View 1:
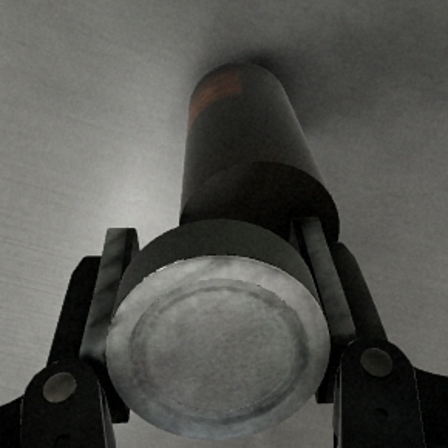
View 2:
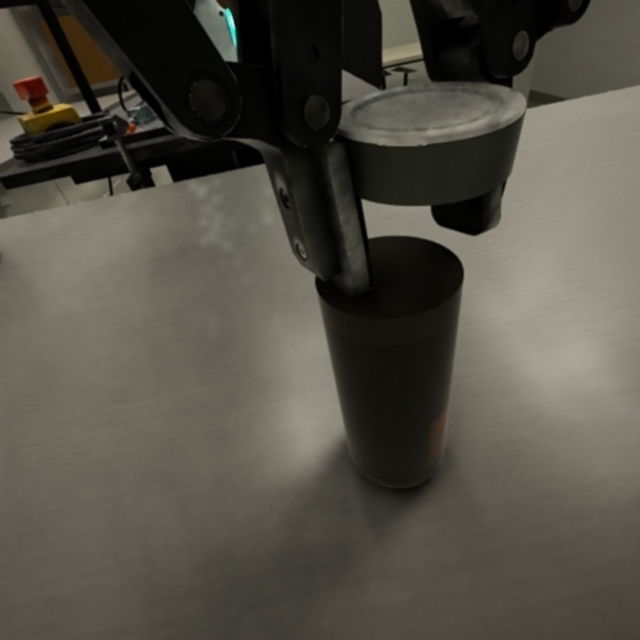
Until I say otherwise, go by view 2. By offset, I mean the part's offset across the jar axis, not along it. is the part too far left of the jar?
no
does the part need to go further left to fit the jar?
yes
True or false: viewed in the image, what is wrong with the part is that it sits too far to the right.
True
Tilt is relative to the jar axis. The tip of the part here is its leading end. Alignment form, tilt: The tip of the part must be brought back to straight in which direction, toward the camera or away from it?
The tip must be brought back 3° toward the camera.
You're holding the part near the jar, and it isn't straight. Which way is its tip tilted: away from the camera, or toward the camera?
away
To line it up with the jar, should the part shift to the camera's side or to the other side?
the camera's side
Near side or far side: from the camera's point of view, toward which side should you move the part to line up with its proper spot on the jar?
Near side
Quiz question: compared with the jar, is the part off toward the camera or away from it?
Away from it
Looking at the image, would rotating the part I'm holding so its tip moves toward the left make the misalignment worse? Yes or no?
Yes
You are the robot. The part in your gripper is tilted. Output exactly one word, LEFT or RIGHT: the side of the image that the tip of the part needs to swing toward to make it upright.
RIGHT
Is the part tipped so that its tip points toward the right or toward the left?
Its tip points toward the left.
